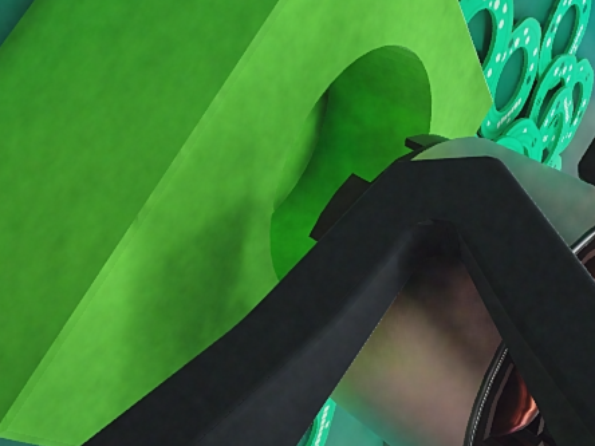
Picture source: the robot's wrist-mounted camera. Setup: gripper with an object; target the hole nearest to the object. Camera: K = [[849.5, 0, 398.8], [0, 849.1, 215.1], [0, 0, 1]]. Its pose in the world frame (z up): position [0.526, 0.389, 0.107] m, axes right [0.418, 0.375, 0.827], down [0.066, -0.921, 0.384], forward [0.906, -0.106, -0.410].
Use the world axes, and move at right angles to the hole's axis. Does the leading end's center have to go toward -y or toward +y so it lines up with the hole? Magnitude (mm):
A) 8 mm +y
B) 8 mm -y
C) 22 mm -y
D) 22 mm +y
A
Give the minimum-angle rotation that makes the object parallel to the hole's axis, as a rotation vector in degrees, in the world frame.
[-2, 12, 0]
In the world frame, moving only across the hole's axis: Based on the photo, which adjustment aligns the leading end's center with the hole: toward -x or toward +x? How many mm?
+x, 12 mm
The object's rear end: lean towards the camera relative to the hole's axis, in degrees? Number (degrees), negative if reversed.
+11
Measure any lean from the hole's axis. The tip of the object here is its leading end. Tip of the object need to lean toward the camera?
Yes
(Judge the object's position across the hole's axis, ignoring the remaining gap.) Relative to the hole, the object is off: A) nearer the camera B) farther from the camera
A
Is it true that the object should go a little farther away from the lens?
Yes
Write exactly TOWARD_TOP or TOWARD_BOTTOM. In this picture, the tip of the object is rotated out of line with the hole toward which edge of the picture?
TOWARD_TOP
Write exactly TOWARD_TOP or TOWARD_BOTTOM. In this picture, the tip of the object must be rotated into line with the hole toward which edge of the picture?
TOWARD_BOTTOM
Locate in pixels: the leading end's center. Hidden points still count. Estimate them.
(393, 258)
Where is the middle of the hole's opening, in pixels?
(359, 176)
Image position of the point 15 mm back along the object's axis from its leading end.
(466, 302)
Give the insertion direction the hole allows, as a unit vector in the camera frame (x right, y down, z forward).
[-0.83, -0.38, 0.41]
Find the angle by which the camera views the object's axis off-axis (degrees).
56 degrees
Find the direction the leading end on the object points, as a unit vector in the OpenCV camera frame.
[-0.71, -0.39, 0.58]
